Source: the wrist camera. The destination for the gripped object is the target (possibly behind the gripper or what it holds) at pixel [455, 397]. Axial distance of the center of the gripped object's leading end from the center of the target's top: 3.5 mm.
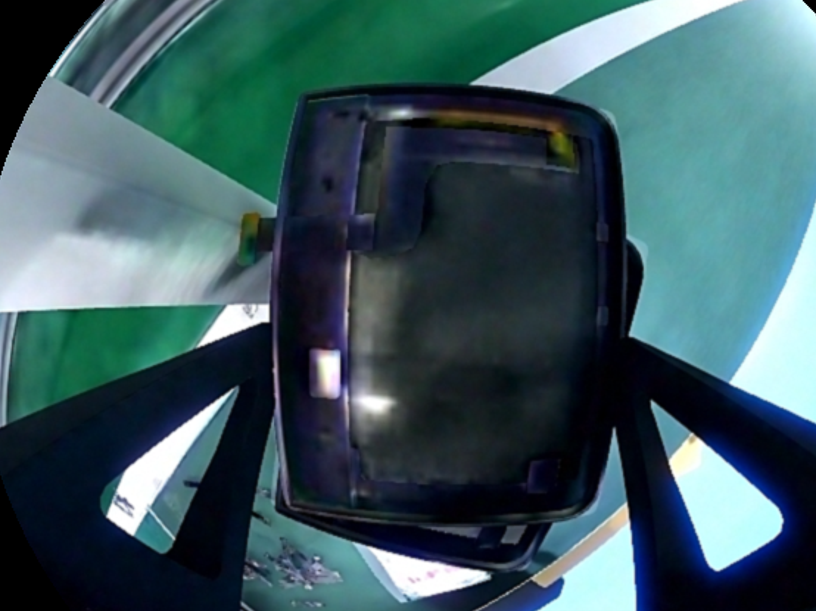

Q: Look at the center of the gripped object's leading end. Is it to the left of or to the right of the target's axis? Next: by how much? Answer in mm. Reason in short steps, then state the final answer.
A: Leading end at [448, 304], target at [455, 397]
Gap along the axis ≈ 3.5 mm
Pushed straight on, it lands at [448, 304]
Its miss has a component of 6.5 px to the left
Scale that way ≈ 3.75 px/mm
Offset = 6.5 / 3.75 = 1.7 mm
=> 1.7 mm left
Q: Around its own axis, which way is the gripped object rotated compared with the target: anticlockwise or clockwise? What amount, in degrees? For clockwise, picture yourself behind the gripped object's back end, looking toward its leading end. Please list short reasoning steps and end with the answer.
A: Across its leading end, its midline runs from [441, 523] to [458, 87]
Matched to the target, that would run from [383, 514] to [516, 98]
So it's rolled about 15° anticlockwise
=> 15 deg anticlockwise
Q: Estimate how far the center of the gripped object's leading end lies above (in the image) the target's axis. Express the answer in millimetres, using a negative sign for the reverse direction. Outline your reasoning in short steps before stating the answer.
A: Leading end at [448, 304], target at [455, 397]
Gap along the axis ≈ 3.5 mm
Pushed straight on, it lands at [448, 304]
Its miss has a component of 93.5 px toward the top of the picture
Scale that way ≈ 3.71 px/mm
Offset = 93.5 / 3.71 = 25.2 mm
=> 25.2
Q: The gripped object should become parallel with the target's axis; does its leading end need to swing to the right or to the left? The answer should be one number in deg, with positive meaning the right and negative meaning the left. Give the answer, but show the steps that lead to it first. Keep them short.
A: Leading end at [448, 304]
10 mm back along its center line: [449, 304]
If it were straight, that would be at [450, 304]
The difference has a component of 0.5 px to the left
At about 4.47 px/mm, that's 0.5 / 4.47 = 0.1 mm
Its back end leans asin(0.1 / 10) = 1° that way, so its leading end points to the right
=> -1
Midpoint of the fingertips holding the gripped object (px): [447, 351]
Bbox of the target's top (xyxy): [273, 146, 651, 577]
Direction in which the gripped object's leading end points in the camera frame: [-0.03, -0.06, 1.00]
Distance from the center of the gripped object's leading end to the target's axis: 25.2 mm
